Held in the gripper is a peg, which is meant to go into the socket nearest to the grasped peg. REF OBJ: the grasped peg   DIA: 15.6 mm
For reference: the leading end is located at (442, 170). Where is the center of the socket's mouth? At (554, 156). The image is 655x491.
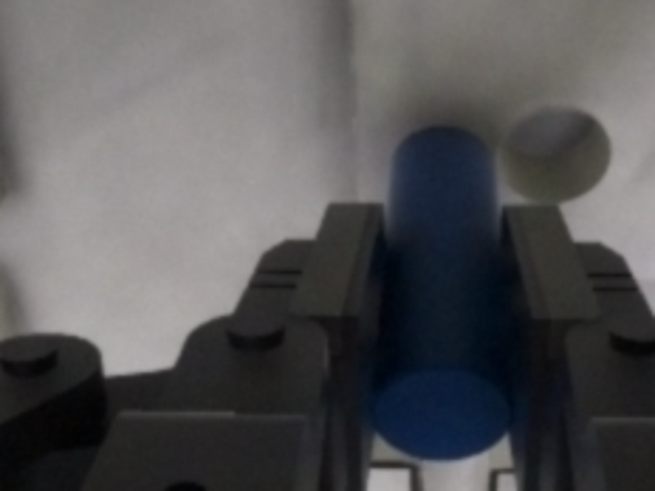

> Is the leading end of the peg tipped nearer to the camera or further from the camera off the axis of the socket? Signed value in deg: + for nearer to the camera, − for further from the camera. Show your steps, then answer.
Leading end at (442, 170)
30 mm back along its center line: (442, 303)
If it were straight, that would be at (444, 307)
The difference has a component of 3.8 px nearer to the camera
At about 6.13 px/mm, that's 3.8 / 6.13 = 0.6 mm
Its back end leans asin(0.6 / 30) = 1° that way, so its leading end points further from the camera
=> -1
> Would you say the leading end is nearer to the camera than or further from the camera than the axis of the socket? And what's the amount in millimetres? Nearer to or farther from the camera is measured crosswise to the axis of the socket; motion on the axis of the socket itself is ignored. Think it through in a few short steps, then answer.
Leading end at (442, 170), socket at (554, 156)
Gap along the axis ≈ 4.1 mm
Pushed straight in, it lands at (442, 154)
Its miss has a component of 12.9 px nearer to the camera
Scale that way ≈ 5.57 px/mm
Offset = 12.9 / 5.57 = 2.3 mm
=> 2.3 mm nearer
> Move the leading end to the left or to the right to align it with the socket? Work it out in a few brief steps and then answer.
Leading end at (442, 170), socket at (554, 156)
Gap along the axis ≈ 4.1 mm
Pushed straight in, it lands at (442, 154)
Its miss has a component of 111.5 px to the left
Scale that way ≈ 6.66 px/mm
Offset = 111.5 / 6.66 = 16.7 mm
=> Right
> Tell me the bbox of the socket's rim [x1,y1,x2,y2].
[497, 107, 610, 202]
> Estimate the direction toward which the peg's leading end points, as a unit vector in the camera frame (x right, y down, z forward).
[0.03, -0.58, 0.82]
